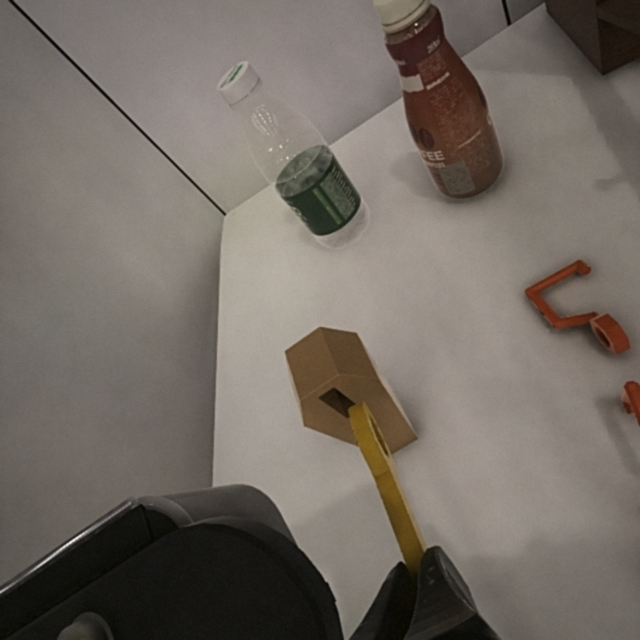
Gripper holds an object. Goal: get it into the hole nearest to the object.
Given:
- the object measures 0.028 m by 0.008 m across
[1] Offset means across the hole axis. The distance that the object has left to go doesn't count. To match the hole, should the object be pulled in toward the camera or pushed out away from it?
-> Pushed out
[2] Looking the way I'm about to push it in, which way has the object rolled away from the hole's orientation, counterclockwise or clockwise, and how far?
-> Clockwise, 8.6°.
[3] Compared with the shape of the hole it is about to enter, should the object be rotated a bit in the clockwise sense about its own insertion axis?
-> No
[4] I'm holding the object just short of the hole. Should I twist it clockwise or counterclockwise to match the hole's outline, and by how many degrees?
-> Counterclockwise, 8.6 degrees.
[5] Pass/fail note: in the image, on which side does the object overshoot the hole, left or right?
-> Right
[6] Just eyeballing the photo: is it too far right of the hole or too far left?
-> It's too far right.
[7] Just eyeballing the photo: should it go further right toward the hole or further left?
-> It should go further left.
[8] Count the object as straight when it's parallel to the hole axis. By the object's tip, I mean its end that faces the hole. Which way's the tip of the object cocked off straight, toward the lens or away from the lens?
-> Away
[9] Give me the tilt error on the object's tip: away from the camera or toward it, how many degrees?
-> Away from the camera, 2.5°
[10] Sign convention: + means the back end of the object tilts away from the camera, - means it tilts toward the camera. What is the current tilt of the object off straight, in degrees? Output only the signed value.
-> -2.5
